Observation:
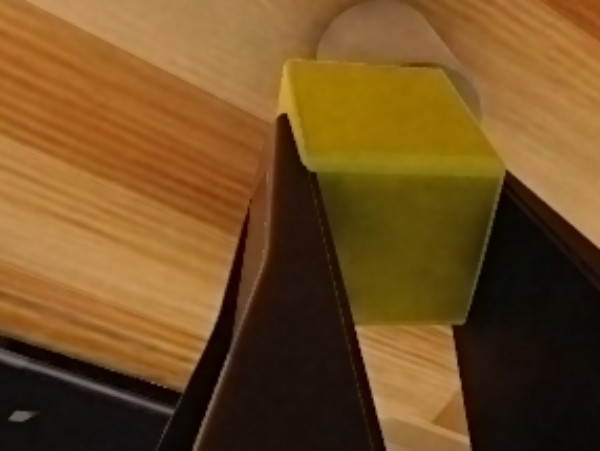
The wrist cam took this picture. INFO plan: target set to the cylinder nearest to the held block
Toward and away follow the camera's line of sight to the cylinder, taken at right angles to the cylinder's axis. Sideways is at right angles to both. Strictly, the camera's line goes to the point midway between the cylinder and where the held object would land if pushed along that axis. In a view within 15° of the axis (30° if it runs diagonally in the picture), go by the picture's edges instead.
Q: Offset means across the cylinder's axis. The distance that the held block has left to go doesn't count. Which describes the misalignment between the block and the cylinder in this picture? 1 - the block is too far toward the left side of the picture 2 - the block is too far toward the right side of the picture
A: 1
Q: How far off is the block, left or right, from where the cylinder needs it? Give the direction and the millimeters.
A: 11 mm left
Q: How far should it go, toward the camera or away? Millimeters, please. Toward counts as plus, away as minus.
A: -6 mm
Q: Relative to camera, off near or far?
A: Near
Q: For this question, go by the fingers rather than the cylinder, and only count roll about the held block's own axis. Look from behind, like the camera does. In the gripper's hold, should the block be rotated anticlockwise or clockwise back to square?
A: It should be rotated clockwise by 5 degrees.
